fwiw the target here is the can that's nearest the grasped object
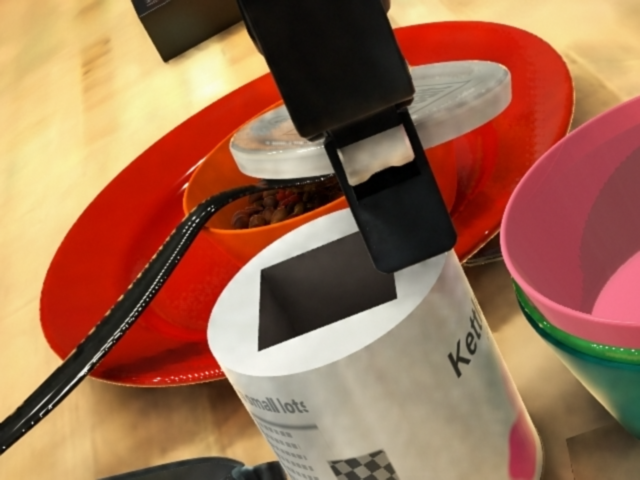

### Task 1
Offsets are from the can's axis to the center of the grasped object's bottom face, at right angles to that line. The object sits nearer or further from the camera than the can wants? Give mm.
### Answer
Further, 8 mm.

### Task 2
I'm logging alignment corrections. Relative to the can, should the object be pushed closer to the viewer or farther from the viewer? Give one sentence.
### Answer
It should be pushed closer to the viewer.

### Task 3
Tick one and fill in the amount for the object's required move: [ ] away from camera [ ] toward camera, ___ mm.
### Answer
Toward camera, 8 mm

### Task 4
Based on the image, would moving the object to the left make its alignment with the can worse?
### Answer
No

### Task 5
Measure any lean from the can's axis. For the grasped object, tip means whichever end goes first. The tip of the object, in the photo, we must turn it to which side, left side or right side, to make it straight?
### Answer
right

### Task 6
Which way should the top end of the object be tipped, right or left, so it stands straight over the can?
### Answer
It should be tipped left.

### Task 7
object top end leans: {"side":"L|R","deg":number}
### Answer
{"side":"R","deg":12}

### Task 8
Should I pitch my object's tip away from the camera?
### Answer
Yes.

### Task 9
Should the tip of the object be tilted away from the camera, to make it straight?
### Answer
Yes

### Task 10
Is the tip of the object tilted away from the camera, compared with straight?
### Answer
No
